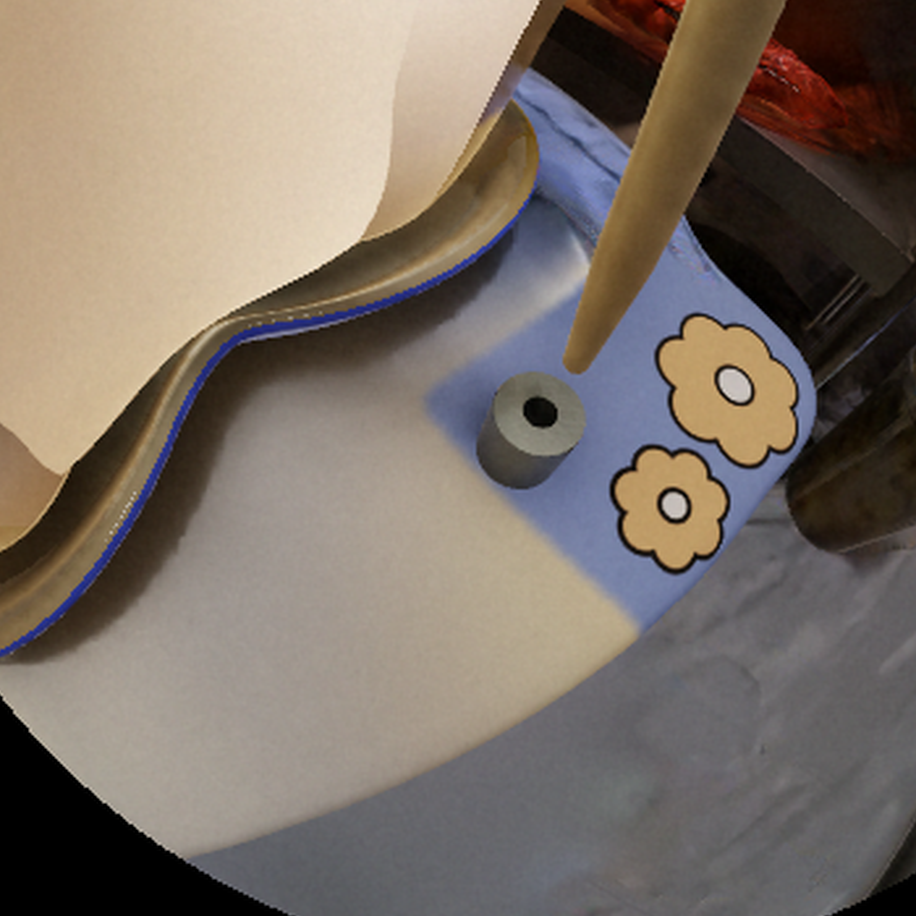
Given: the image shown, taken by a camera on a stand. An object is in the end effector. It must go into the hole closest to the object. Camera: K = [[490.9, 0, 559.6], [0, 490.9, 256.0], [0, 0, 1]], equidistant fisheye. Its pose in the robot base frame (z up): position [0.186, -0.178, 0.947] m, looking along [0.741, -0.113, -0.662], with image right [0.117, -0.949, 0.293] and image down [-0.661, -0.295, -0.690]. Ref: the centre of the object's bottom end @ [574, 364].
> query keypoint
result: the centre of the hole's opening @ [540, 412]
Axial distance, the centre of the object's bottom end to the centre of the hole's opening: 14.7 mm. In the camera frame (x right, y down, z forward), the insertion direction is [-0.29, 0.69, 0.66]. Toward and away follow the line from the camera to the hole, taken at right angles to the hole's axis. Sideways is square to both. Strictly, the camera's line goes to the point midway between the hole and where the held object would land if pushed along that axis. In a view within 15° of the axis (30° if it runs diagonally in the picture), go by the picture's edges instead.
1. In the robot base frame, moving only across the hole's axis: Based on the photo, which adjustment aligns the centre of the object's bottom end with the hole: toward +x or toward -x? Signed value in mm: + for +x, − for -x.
0.3

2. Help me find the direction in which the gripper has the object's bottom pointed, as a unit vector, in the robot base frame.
[0.10, -0.09, -0.99]

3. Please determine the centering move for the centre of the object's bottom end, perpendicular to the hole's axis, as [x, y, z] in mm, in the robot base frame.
[0.3, 0.6, 0.0]

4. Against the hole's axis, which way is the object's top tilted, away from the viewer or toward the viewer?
Toward

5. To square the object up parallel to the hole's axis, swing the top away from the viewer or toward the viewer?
Away

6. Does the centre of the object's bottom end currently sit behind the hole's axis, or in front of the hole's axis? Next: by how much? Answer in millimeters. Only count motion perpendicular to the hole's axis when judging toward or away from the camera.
0.0 mm

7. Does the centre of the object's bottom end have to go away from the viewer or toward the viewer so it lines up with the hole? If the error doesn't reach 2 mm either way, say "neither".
neither

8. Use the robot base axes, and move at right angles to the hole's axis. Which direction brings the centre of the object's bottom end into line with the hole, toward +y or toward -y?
+y

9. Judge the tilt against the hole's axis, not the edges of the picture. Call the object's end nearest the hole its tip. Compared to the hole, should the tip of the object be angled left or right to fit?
Left.

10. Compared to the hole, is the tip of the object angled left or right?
Right.
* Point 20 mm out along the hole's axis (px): [583, 338]
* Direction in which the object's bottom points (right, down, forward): [-0.20, 0.64, 0.74]
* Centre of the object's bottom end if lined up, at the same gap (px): [570, 361]
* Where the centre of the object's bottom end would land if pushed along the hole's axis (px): [544, 414]
